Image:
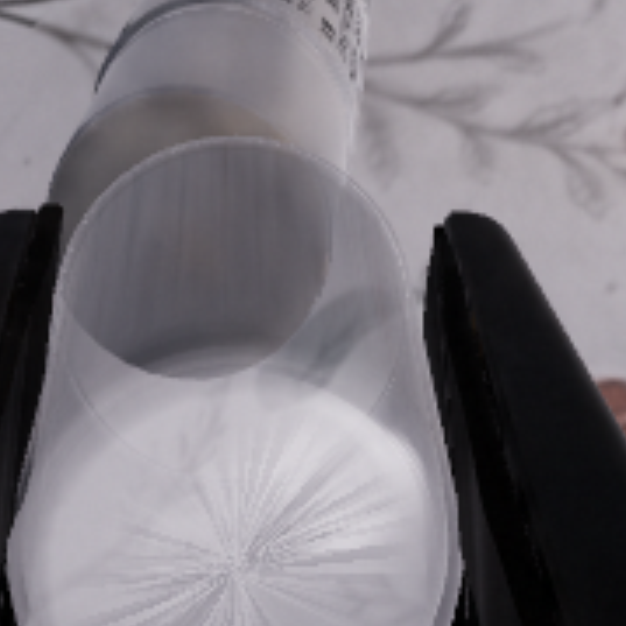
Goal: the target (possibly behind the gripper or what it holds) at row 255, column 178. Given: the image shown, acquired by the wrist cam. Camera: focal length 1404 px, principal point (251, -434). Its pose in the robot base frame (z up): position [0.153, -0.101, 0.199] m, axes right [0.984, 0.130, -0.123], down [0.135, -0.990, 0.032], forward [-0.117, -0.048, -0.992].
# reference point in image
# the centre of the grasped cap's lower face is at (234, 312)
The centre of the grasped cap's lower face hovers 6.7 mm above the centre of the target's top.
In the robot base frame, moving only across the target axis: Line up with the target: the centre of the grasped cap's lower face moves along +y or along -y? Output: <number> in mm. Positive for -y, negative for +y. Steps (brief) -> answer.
Move right ≈ -5.2 mm, along [0.99, -0.14, 0.00]
Move to the far side ≈ 1.2 mm, along [-0.14, -0.99, 0.00]
y: -5.2 × -0.14 + 1.2 × -0.99 = -0.5 mm
So: 0.5

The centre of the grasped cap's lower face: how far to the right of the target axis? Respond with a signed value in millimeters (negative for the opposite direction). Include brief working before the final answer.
Leading end at (234, 312), target at (178, 255)
Gap along the axis ≈ 6.7 mm
Pushed straight on, it lands at (246, 263)
Its miss has a component of 67.6 px right
Scale that way ≈ 13.02 px/mm
Offset = 67.6 / 13.02 = 5.2 mm
So: 5.2

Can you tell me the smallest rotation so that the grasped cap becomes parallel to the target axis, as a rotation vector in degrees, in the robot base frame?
[1, -8, 0]

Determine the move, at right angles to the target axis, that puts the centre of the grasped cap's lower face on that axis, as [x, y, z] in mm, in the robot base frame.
[-5.3, -0.4, 0.0]

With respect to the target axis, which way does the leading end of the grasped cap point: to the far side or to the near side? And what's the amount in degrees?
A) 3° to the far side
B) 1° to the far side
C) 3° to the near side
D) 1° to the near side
A

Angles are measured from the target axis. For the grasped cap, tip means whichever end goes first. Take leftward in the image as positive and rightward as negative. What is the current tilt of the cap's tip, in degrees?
8°

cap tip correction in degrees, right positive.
8

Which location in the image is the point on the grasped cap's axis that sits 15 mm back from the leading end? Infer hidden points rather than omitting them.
(235, 447)

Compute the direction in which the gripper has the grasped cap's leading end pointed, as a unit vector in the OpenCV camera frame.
[-0.02, -0.03, 1.00]

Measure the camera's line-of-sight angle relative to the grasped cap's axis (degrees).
30

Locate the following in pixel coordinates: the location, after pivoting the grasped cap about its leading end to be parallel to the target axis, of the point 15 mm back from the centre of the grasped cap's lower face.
(201, 447)

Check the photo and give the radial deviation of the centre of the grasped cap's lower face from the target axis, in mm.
5.3
